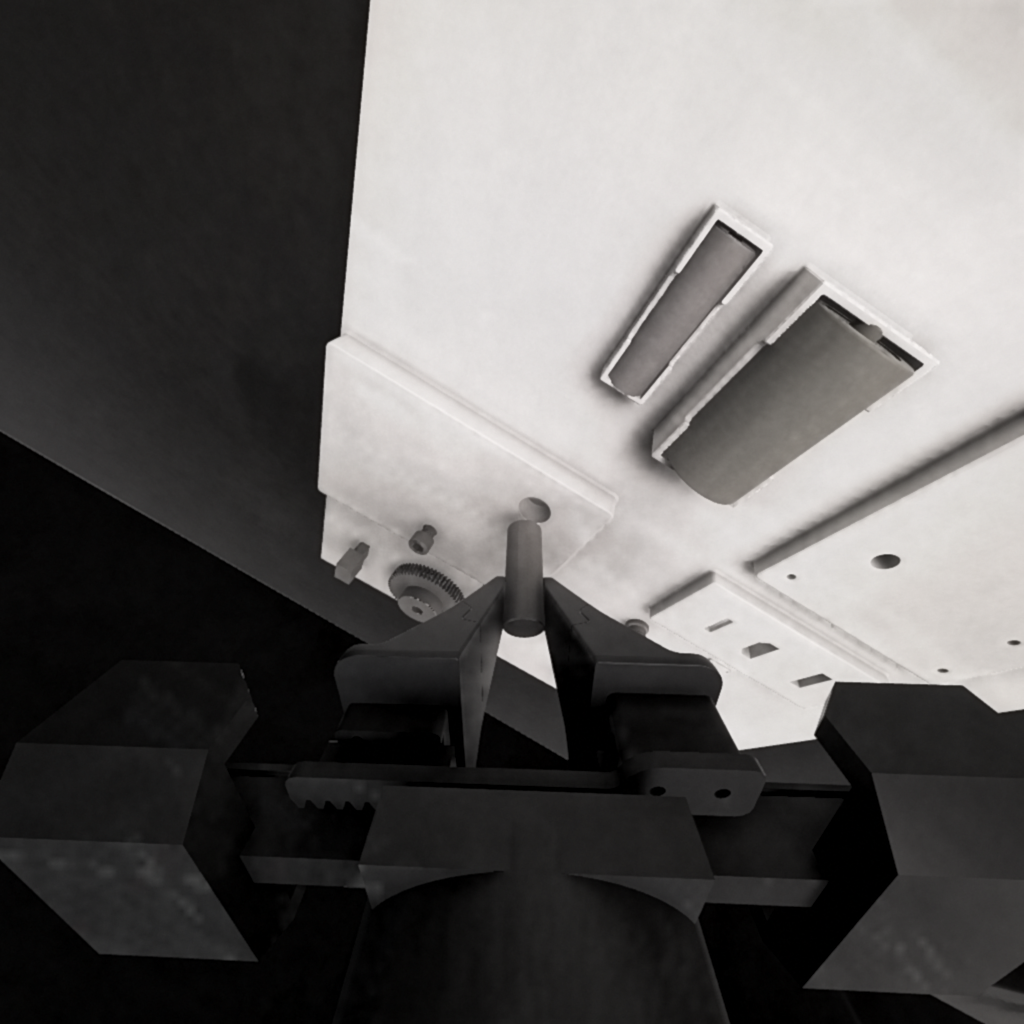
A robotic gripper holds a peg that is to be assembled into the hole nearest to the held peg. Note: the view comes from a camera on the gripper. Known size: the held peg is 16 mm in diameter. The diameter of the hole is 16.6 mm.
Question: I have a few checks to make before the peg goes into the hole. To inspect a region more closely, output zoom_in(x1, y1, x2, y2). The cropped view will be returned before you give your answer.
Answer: zoom_in(420, 440, 640, 660)
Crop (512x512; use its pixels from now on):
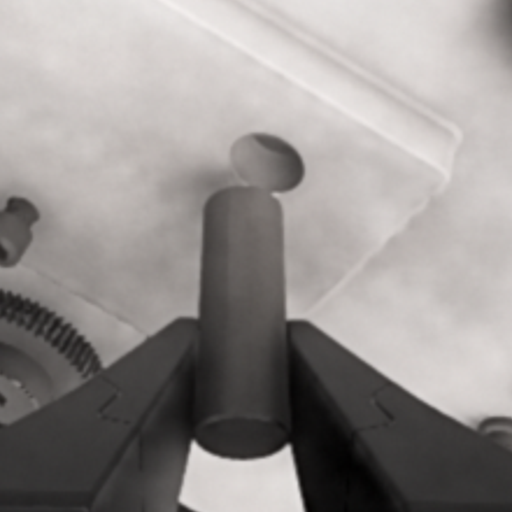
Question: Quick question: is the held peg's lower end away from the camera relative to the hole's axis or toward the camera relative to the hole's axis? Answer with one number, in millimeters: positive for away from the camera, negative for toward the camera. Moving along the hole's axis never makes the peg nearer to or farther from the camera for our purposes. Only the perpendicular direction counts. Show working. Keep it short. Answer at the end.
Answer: Leading end at (243, 210), hole at (265, 164)
Gap along the axis ≈ 17.3 mm
Pushed straight in, it lands at (266, 155)
Its miss has a component of 8.0 px toward the camera
Scale that way ≈ 3.34 px/mm
Offset = 8.0 / 3.34 = 2.4 mm
Final answer: -2.4
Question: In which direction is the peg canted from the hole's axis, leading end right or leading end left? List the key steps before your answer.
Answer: Leading end at (243, 210)
30 mm back along its center line: (242, 338)
If it were straight, that would be at (193, 325)
The difference has a component of 50.0 px right
At about 5.66 px/mm, that's 50.0 / 5.66 = 8.8 mm
Its tail end leans asin(8.8 / 30) = 17° that way, so its leading end points left
Final answer: Left
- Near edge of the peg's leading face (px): (254, 184)
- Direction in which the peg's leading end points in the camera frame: [0.03, -0.72, 0.69]
